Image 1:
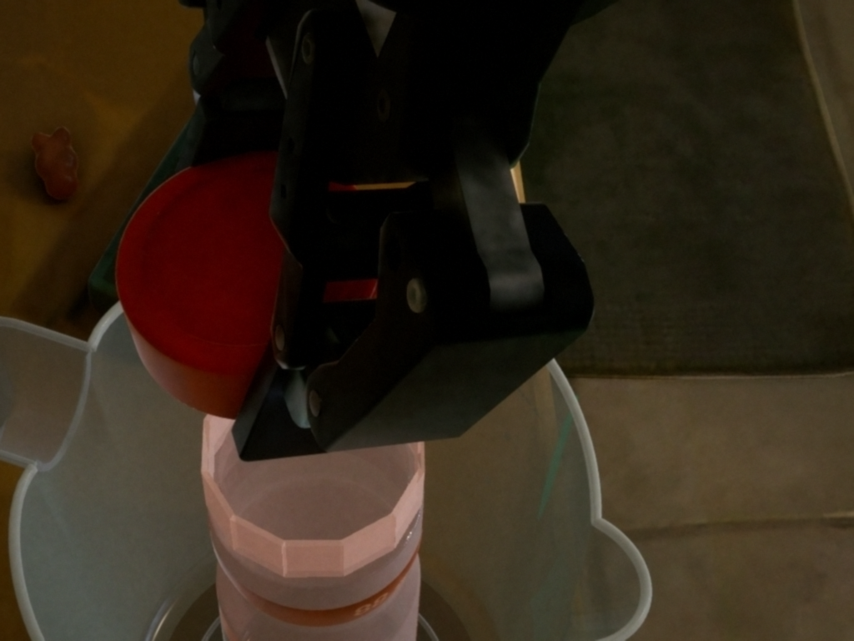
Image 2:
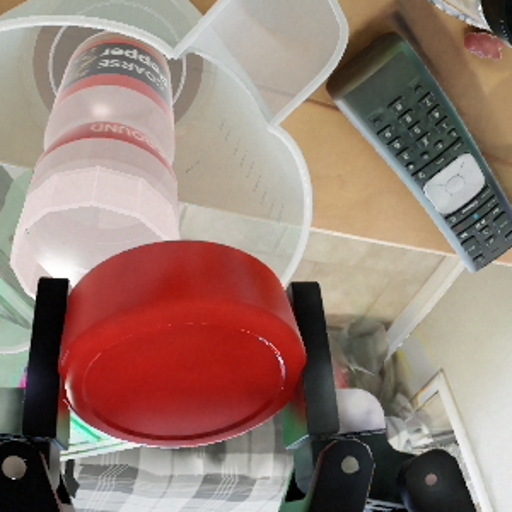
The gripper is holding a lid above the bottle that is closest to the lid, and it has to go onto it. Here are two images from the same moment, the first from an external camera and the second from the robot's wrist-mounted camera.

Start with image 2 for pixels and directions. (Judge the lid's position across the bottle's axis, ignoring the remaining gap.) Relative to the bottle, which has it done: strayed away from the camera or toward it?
toward
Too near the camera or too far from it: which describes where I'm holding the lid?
Too near the camera.
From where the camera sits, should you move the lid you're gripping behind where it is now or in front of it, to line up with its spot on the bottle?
Behind
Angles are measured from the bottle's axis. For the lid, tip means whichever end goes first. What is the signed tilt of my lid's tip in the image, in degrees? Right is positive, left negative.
-2°
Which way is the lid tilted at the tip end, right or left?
Left
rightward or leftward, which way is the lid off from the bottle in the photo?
rightward
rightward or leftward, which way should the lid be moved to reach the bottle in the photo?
leftward
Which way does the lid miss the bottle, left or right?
right
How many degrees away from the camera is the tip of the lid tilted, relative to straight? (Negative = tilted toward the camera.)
5°
